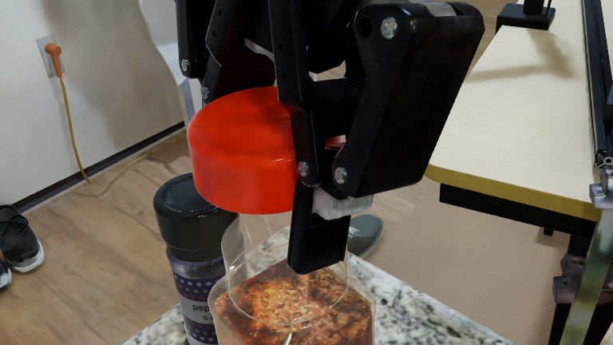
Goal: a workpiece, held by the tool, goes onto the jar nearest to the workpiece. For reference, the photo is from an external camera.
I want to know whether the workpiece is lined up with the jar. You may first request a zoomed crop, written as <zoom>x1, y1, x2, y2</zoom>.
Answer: <zoom>140, 60, 380, 300</zoom>
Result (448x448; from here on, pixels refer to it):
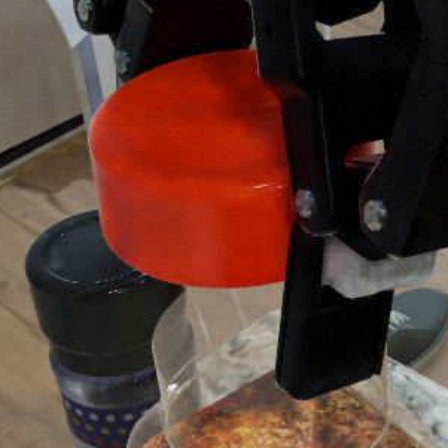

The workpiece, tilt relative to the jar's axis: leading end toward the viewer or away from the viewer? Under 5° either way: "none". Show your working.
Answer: If it were straight, the workpiece would be seen about 56° from end-on
It's seen about 57° from end-on
Its upper end leans 57 - 56 = 1° away from the viewer, so its leading end points toward the viewer
=> none

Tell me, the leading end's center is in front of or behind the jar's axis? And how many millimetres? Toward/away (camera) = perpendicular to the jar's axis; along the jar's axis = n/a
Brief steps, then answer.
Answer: Leading end at [241, 204], jar at [269, 330]
Gap along the axis ≈ 31.7 mm
Pushed straight on, it lands at [256, 322]
Its miss has a component of 9.8 px away from the viewer
Scale that way ≈ 2.97 px/mm
Offset = 9.8 / 2.97 = 3.3 mm
=> 3.3 mm behind
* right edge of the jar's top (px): [385, 315]
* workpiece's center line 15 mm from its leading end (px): [234, 141]
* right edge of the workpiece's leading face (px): [379, 189]
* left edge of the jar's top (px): [151, 346]
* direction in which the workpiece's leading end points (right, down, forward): [0.06, 0.83, 0.56]
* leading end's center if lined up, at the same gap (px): [254, 212]
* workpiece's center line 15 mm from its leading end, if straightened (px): [233, 142]
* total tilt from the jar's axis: 1°
